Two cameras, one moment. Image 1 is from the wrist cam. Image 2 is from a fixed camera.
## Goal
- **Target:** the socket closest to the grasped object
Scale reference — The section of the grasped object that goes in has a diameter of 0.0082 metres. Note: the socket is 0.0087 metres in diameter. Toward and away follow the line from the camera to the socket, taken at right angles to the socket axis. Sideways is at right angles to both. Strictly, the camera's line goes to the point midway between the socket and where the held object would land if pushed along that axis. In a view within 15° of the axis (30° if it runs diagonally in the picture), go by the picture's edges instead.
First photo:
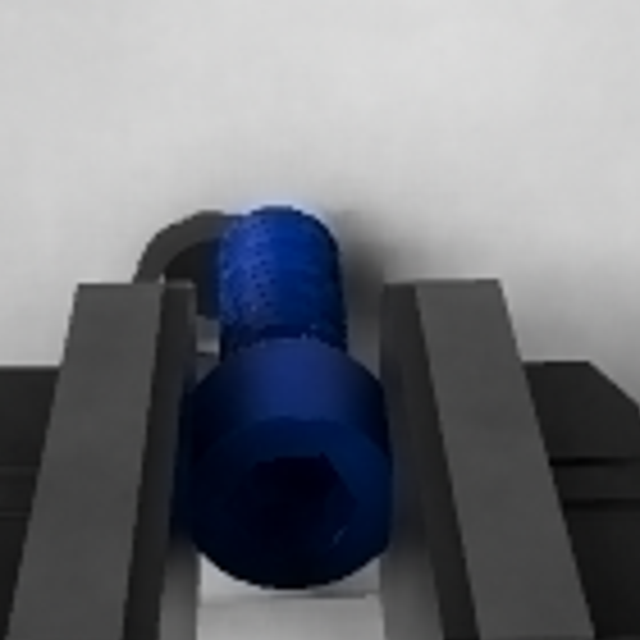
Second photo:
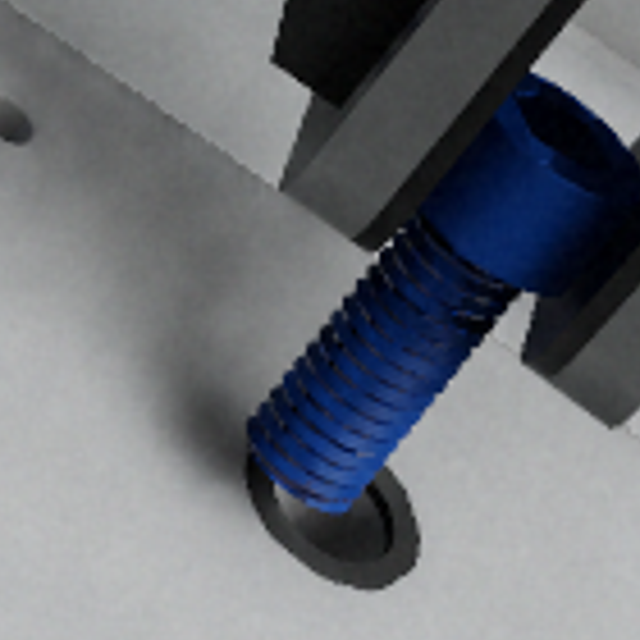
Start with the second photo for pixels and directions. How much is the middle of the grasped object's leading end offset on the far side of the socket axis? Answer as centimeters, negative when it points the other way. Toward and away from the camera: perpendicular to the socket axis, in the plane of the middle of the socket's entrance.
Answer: -0.52

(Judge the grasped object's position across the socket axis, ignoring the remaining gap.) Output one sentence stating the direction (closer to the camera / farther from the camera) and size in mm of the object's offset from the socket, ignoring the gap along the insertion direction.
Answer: The object is 5.2 mm closer to the camera.
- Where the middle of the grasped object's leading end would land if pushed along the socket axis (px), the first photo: (278, 238)
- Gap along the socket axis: 0.42 cm
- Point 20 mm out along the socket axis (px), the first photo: (212, 391)
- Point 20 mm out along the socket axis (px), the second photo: (512, 315)

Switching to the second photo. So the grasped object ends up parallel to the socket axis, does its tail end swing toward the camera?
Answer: Yes

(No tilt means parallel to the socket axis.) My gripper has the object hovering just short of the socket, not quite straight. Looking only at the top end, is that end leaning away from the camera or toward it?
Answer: Away from the camera.
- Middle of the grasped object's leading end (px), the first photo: (279, 254)
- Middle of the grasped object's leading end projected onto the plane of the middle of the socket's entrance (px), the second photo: (259, 507)
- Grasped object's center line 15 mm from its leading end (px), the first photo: (285, 378)
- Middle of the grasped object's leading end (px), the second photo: (295, 467)
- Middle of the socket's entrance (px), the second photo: (334, 505)
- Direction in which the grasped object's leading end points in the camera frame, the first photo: [-0.04, -0.51, 0.86]
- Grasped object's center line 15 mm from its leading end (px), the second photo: (438, 288)
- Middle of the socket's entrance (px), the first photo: (218, 299)

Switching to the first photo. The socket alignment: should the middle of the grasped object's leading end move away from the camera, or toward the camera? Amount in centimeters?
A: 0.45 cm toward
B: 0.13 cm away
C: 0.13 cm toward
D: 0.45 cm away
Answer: D

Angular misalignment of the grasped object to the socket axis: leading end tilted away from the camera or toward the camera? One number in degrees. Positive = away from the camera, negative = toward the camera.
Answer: -15.6

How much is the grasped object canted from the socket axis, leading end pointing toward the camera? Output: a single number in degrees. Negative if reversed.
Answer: +15.6
